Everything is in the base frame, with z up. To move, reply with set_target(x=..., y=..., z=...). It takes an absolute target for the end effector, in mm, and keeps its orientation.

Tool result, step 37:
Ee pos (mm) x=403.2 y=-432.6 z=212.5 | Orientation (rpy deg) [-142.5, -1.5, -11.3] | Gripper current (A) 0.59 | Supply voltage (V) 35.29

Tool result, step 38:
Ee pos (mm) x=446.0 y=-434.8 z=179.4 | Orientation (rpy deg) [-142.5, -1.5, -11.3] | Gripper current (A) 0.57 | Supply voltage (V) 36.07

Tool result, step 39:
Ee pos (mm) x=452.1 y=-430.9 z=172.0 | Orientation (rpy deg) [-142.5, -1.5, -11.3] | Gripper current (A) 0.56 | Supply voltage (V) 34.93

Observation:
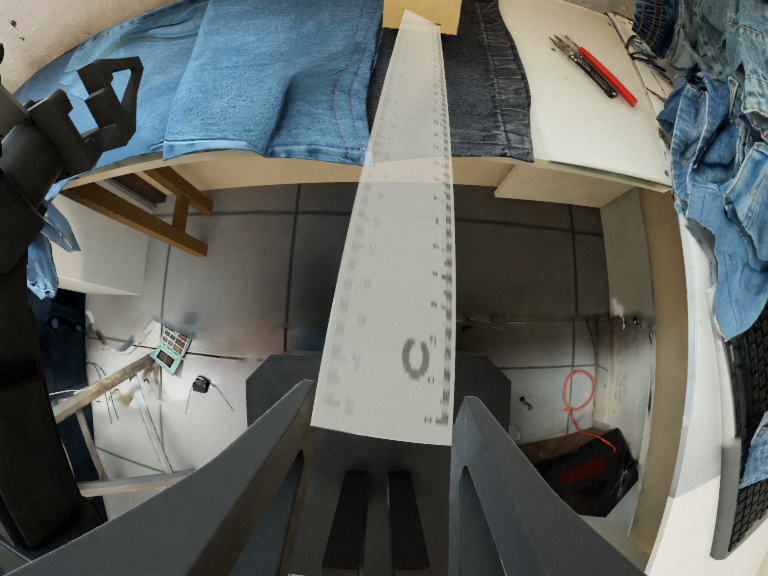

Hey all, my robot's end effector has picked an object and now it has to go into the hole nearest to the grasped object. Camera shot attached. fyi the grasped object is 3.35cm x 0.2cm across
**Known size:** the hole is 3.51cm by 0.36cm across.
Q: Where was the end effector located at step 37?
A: x=403.2 y=-432.6 z=212.5

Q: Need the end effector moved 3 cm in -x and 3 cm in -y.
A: set_target(x=422.1, y=-460.9, z=172.0)

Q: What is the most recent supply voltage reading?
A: 34.93 V
